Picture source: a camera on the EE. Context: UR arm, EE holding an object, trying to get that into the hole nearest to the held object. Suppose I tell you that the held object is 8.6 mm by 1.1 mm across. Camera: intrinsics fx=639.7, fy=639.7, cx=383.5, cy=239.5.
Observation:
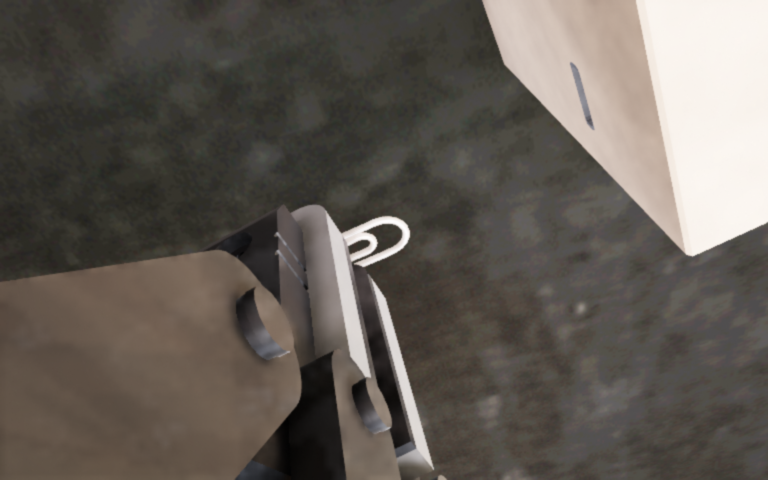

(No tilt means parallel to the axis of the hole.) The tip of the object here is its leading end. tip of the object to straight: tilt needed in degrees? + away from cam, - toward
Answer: +3.1°

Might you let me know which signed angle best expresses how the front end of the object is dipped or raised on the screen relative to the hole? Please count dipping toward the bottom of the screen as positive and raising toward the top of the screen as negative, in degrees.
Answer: +1.7°

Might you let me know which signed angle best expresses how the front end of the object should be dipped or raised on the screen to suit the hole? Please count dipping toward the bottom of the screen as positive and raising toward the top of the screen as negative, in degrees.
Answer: -1.7°

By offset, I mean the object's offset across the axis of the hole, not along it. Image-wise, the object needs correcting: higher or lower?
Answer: Higher

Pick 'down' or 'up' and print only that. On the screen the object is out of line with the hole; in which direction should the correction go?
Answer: up
